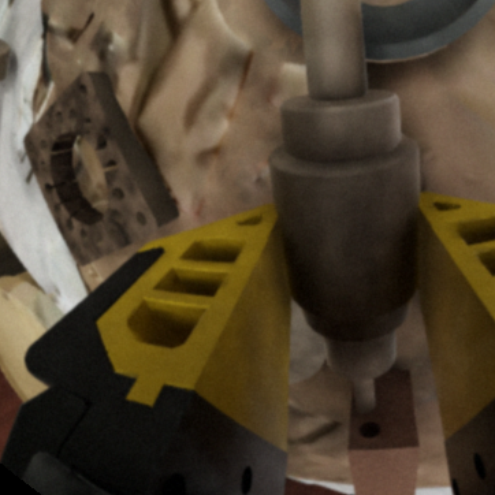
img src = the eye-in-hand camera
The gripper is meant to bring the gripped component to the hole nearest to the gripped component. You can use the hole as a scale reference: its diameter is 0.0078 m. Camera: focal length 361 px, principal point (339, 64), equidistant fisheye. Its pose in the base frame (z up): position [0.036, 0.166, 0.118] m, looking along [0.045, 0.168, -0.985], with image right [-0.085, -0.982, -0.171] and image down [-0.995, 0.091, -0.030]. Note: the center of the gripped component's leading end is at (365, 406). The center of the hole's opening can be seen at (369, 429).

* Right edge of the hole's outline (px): (381, 428)
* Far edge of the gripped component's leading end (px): (365, 400)
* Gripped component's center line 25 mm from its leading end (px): (362, 369)
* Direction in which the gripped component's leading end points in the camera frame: [0.08, 1.00, 0.05]
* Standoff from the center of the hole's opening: 0.0016 m
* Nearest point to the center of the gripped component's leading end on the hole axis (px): (369, 427)
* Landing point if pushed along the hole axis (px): (366, 409)

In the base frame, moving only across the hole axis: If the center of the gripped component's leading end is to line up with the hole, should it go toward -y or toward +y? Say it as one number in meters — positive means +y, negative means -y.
-0.0026

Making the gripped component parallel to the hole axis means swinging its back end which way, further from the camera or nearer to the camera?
Further

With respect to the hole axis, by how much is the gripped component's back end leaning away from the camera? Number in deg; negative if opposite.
-5

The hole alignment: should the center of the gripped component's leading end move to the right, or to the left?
Right

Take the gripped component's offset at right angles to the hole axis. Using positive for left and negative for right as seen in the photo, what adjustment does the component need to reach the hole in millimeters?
-0.7 mm

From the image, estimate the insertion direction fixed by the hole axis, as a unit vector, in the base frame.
[-1.00, 0.00, 0.00]

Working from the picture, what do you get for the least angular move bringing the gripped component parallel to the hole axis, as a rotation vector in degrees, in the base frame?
[0, 5, 1]

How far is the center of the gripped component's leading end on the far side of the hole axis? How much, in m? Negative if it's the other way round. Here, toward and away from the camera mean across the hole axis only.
0.0108

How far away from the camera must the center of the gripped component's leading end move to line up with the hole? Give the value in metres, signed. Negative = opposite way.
-0.0108
